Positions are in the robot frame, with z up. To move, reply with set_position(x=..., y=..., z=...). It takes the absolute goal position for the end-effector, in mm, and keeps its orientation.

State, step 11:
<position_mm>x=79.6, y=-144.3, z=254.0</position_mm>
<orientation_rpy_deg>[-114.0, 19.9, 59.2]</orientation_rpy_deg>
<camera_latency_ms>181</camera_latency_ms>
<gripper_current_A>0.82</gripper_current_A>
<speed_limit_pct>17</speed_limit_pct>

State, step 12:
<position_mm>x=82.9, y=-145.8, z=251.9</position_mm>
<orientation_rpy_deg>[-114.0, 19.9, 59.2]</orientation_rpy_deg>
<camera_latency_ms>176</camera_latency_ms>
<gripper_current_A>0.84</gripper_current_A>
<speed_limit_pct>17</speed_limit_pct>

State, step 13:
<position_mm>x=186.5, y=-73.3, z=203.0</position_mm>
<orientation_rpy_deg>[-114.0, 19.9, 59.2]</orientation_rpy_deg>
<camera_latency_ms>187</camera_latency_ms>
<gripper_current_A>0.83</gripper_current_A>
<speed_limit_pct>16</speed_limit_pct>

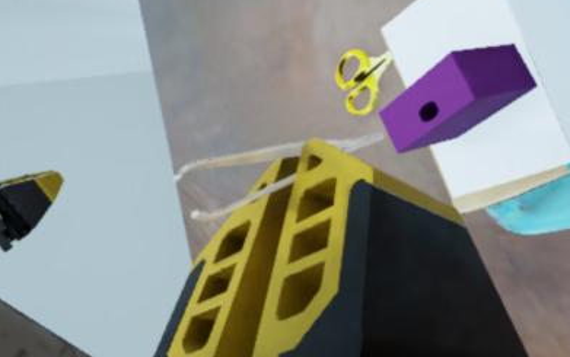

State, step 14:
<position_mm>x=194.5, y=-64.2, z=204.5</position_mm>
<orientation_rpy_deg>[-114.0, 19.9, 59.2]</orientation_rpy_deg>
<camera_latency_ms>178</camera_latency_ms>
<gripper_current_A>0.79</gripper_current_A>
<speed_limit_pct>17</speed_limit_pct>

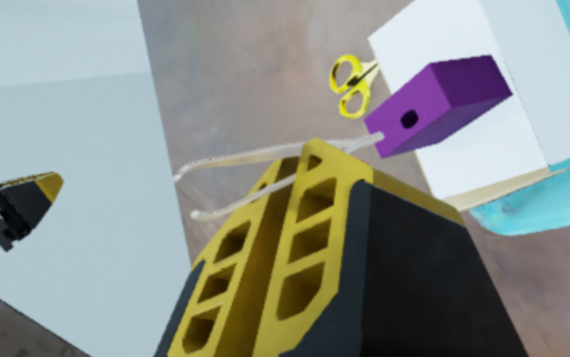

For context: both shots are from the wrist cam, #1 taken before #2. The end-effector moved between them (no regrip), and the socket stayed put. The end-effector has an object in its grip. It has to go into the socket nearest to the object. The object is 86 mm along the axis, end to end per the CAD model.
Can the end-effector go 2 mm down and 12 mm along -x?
set_position(x=182.5, y=-64.2, z=202.5)

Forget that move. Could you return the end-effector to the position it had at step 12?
set_position(x=82.9, y=-145.8, z=251.9)
